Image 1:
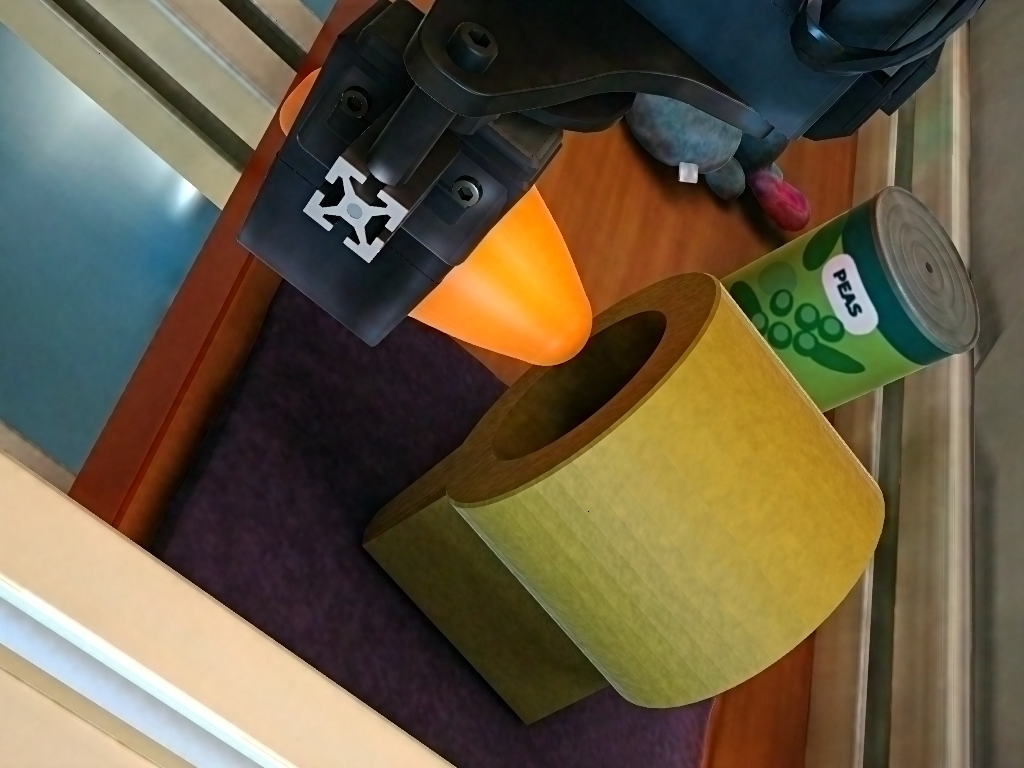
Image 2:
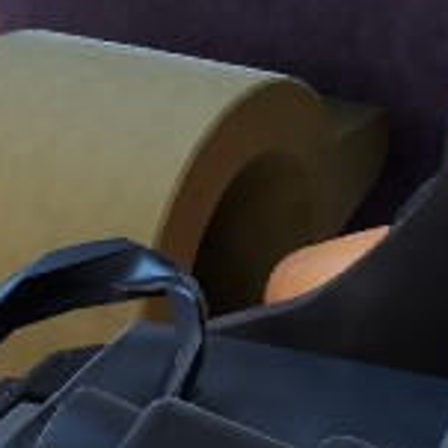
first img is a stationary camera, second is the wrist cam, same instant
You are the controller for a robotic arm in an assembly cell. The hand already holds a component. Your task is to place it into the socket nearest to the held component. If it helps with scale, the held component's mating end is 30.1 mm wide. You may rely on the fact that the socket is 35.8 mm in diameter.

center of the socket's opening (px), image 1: (577,383)
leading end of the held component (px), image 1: (579,350)
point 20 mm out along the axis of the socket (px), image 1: (499,290)
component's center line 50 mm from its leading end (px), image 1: (342,132)
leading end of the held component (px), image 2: (268,292)
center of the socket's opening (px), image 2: (254,274)
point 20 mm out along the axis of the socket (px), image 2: (383,310)
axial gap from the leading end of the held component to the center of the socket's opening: 5 mm
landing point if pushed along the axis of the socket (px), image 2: (238,283)
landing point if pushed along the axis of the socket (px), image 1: (597,372)
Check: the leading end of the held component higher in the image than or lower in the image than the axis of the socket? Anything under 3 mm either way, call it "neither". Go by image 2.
neither
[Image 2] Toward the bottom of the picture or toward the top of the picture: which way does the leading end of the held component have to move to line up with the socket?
up
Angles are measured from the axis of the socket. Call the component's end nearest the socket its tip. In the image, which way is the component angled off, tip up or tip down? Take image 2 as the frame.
Tip down
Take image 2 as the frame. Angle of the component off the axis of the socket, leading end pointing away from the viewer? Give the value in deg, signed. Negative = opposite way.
-5.3
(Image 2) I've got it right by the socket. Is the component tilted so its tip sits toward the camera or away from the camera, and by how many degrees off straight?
Tip toward the camera, 5.3°
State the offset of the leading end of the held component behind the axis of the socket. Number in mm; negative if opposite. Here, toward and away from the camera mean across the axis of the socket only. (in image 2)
-4
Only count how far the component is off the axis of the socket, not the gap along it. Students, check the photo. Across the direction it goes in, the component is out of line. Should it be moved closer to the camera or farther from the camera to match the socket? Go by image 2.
Farther
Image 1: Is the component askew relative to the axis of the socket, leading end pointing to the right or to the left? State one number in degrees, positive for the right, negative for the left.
7.7
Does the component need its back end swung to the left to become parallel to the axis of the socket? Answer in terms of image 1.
no
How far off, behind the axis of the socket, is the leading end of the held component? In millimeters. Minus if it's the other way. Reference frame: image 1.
-2
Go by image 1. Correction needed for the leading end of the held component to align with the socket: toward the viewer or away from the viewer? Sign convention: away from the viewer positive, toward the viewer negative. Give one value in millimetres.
2
